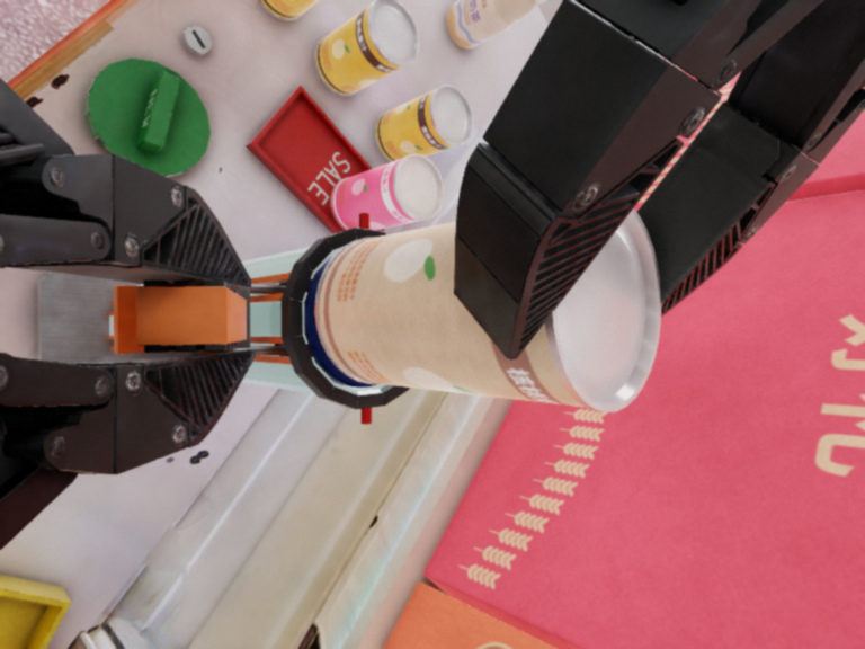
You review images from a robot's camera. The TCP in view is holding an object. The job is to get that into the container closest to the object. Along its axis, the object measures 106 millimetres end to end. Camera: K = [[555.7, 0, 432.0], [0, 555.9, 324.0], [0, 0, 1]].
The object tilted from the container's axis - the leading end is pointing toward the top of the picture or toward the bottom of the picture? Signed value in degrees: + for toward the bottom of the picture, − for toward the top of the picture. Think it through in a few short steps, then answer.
Leading end at x=377, y=310
50 mm back along its center line: x=466, y=307
If it were straight, that would be at x=465, y=306
The difference has a component of 1.1 px toward the bottom of the picture
At about 2.84 px/mm, that's 1.1 / 2.84 = 0.4 mm
Its tail end leans asin(0.4 / 50) = 0° that way
Answer: 0
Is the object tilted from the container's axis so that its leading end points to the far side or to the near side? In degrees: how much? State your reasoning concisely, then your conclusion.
Leading end at x=377, y=310
50 mm back along its center line: x=466, y=307
If it were straight, that would be at x=465, y=306
The difference has a component of 1.5 px to the far side
At about 1.95 px/mm, that's 1.5 / 1.95 = 0.8 mm
Its tail end leans asin(0.8 / 50) = 1° that way, so its leading end points to the near side
Answer: Near side, 1 degree
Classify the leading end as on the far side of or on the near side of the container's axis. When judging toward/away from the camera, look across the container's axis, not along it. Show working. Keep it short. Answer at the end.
Leading end at x=377, y=310, container at x=370, y=318
Gap along the axis ≈ 9.7 mm
Pushed straight in, it lands at x=364, y=311
Its miss has a component of 6.0 px to the near side
Scale that way ≈ 1.87 px/mm
Offset = 6.0 / 1.87 = 3.2 mm
Answer: Near side
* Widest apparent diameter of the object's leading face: 147 px
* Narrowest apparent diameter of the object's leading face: 115 px
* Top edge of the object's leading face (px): x=375, y=237
